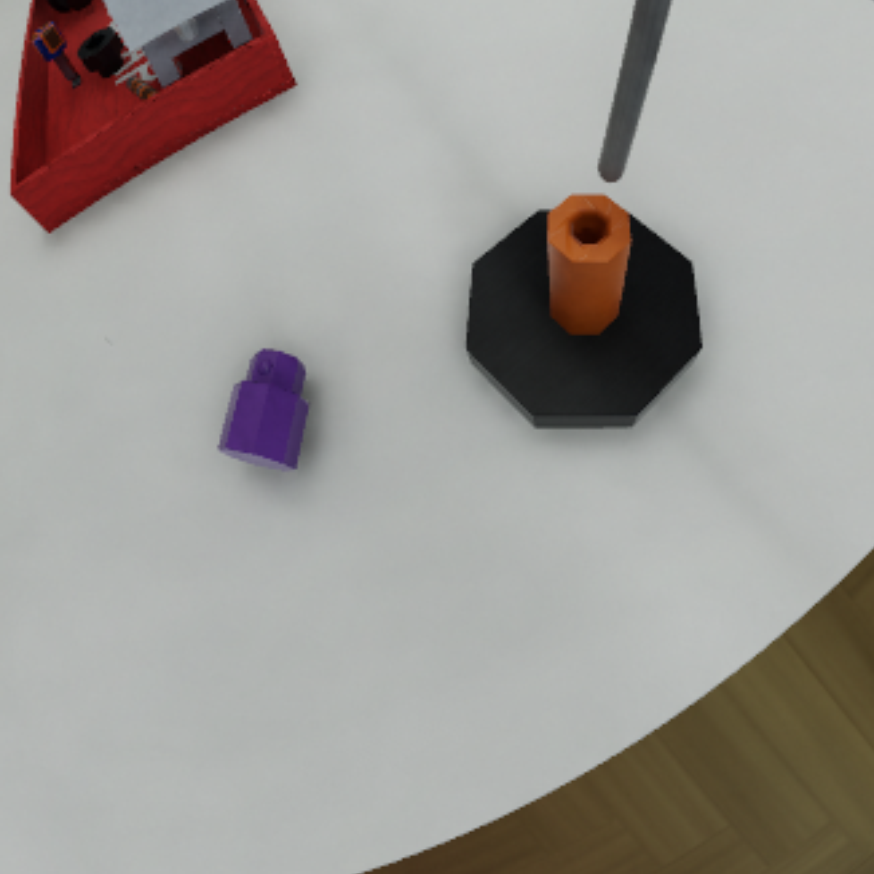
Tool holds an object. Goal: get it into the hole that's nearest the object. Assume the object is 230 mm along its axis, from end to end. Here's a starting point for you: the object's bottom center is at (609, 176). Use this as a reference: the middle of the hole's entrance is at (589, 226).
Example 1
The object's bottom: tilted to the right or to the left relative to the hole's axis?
left
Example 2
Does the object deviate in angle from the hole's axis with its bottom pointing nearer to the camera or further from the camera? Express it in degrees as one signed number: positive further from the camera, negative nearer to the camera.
-3
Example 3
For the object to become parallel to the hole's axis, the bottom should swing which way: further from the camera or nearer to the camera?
further
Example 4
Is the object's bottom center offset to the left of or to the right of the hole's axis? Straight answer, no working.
right
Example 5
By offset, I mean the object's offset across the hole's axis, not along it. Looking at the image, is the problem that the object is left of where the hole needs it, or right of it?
It's right of it.
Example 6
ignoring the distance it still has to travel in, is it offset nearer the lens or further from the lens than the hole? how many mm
further from the lens, 7 mm
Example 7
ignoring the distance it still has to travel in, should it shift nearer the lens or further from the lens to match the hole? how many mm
nearer the lens, 7 mm
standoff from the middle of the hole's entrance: 12 mm
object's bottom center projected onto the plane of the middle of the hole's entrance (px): (606, 205)
